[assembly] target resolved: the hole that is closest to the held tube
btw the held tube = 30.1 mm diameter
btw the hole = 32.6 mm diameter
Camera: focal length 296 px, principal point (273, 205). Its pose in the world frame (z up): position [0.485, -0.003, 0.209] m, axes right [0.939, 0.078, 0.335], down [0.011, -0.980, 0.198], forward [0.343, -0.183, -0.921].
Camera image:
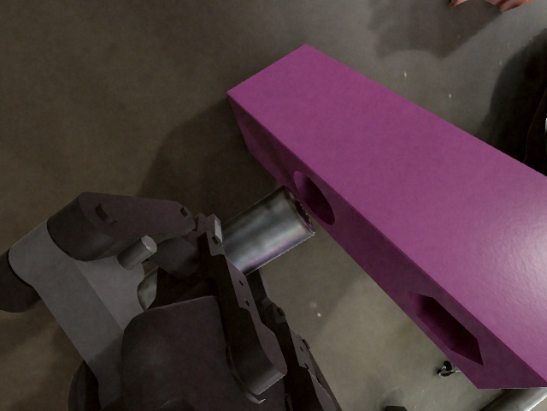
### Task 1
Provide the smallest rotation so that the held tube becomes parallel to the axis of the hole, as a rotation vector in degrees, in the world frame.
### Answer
[-12, 17, -5]
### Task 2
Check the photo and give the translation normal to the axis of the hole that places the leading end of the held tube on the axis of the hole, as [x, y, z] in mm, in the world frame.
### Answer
[-1.2, 1.6, 3.9]
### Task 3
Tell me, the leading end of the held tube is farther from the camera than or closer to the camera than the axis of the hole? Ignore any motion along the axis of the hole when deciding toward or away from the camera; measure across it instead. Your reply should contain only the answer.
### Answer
farther
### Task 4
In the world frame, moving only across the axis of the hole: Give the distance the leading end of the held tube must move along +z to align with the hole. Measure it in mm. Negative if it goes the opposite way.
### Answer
4
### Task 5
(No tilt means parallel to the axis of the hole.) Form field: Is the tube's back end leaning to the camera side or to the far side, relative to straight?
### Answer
The back end leans 21° to the far side.
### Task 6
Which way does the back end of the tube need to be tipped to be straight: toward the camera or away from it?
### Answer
The back end needs to be tipped toward the camera.
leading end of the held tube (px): (300, 208)
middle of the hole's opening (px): (313, 198)
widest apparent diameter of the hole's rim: 65 px
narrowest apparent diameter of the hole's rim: 19 px
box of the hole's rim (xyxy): [293, 171, 334, 224]
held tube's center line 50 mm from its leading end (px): (223, 256)
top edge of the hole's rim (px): (294, 172)
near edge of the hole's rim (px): (321, 192)
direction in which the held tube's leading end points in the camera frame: [0.83, -0.53, -0.20]
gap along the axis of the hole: 8 mm
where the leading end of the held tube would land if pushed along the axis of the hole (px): (311, 200)
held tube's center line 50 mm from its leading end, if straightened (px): (219, 267)
